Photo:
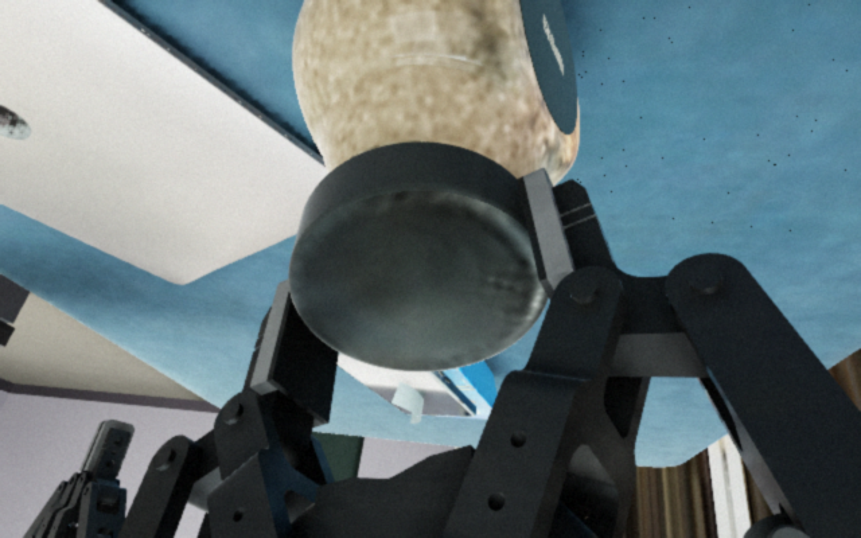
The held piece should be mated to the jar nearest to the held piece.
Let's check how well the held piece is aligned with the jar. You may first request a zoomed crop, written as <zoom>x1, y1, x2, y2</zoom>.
<zoom>220, 0, 650, 430</zoom>
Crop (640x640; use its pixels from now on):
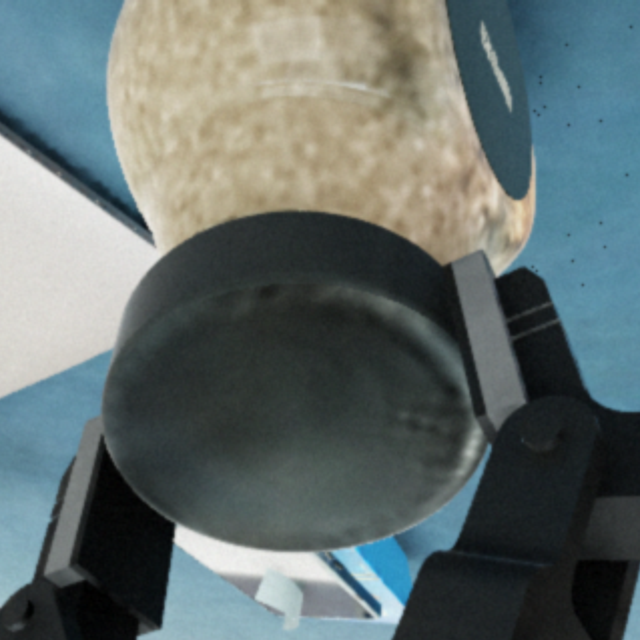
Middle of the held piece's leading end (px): (298, 366)
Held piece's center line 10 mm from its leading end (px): (298, 404)
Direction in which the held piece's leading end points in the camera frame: [-0.01, -0.69, 0.72]
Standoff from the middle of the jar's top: 1.3 cm
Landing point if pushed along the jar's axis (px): (307, 307)
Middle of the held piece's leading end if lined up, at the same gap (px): (298, 365)
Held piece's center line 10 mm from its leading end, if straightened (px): (290, 414)
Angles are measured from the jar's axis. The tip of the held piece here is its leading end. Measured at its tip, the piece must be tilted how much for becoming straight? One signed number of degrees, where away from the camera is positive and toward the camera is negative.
-18°
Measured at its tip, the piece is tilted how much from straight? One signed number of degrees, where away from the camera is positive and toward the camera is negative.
+18°
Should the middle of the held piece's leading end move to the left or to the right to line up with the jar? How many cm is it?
0.0 cm
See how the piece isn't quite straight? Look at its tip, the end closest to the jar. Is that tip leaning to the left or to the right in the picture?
Left
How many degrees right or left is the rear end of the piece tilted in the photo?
6° right.
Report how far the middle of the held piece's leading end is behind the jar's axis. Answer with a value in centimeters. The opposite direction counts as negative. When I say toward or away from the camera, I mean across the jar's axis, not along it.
0.0
